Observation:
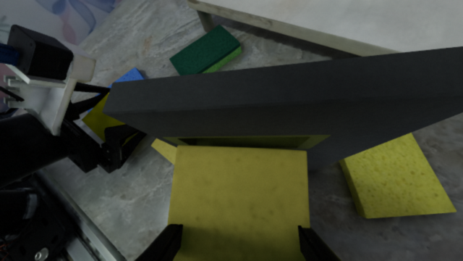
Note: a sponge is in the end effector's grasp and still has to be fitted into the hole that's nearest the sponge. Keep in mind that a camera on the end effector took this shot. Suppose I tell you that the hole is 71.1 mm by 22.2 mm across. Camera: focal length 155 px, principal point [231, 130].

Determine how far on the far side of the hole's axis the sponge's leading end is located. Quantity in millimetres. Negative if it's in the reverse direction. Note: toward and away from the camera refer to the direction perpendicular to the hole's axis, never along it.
2.7
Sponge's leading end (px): [240, 149]
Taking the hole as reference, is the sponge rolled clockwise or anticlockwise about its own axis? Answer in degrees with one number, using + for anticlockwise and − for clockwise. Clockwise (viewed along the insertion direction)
-10
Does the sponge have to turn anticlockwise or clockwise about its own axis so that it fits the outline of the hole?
Anticlockwise
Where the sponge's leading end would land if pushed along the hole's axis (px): [240, 144]
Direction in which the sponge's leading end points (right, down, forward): [0.04, -0.96, 0.27]
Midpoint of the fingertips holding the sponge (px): [237, 216]
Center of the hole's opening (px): [240, 143]
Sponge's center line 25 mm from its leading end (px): [239, 194]
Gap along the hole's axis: 3.3 mm
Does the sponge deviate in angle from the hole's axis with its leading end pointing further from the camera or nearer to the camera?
Nearer
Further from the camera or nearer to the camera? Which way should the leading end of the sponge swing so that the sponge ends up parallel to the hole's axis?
Further
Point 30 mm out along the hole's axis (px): [239, 198]
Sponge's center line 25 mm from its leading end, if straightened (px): [238, 194]
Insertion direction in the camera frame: [0.05, -0.94, 0.34]
